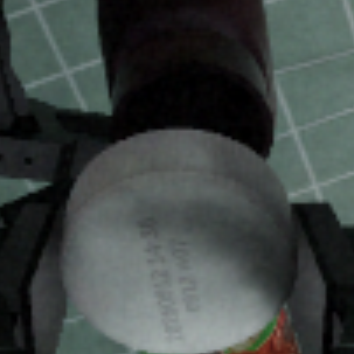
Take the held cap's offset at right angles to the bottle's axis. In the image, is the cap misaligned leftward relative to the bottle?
Yes
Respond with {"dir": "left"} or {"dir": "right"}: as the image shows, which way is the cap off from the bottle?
{"dir": "left"}
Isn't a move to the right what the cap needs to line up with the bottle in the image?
Yes
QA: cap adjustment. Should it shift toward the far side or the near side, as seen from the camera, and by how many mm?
Near side, 3.2 mm
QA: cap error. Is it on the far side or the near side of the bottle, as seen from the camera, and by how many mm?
Far side, 3.2 mm
